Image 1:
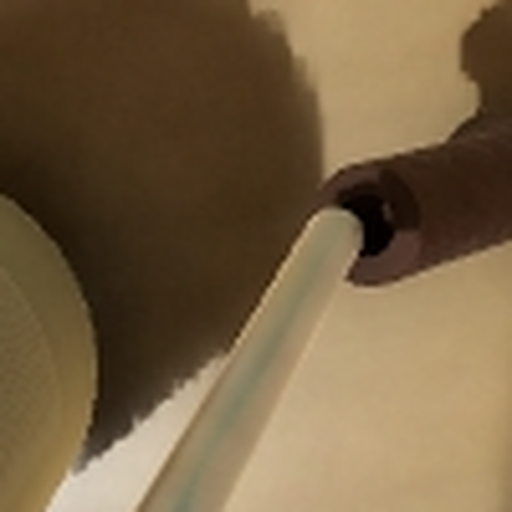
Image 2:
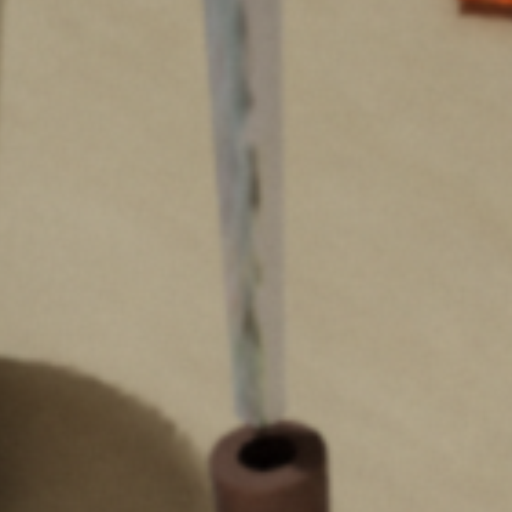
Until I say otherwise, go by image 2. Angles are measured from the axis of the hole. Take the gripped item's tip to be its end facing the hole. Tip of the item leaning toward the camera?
No
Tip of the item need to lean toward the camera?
Yes
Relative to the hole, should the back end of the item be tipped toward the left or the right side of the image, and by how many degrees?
Toward the left side, 2 degrees
